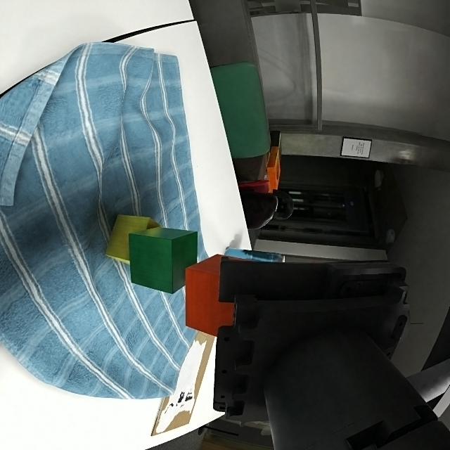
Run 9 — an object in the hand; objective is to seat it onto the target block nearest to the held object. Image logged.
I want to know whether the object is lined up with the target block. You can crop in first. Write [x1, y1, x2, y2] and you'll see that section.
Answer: [100, 230, 310, 440]
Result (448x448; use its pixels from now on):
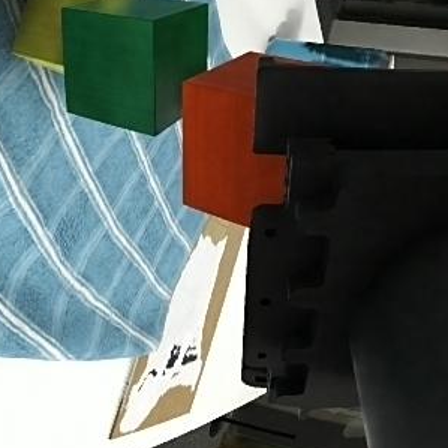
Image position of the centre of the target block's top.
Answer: (184, 66)
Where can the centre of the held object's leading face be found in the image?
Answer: (217, 124)
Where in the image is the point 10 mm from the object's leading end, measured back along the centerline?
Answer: (239, 130)
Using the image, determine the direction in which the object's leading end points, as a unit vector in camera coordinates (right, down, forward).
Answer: [-0.90, -0.11, 0.42]
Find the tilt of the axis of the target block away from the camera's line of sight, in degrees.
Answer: 63°
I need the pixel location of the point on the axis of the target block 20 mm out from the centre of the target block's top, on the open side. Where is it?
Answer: (225, 72)
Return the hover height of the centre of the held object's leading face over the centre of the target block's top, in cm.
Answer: 2.60 cm
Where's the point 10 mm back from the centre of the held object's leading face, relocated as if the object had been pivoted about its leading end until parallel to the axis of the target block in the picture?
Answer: (240, 128)
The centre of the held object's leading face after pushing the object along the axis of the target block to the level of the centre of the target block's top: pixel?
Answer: (160, 112)
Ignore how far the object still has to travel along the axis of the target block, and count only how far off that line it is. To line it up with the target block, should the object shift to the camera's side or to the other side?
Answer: the other side
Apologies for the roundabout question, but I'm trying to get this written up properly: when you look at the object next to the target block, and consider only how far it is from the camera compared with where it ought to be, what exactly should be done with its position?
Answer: Move it farther from the camera
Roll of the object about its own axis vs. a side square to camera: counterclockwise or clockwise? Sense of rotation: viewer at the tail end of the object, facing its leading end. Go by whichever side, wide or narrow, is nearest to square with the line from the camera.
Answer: Counterclockwise
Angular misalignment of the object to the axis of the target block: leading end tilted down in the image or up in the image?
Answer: Up
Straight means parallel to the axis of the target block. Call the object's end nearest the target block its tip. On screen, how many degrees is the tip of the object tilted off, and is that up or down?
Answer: 4°, up
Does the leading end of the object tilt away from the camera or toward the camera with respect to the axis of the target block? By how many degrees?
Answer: Away, 5°
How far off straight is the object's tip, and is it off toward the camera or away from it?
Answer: 5°, away from the camera
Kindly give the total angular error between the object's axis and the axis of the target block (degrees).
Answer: 6°
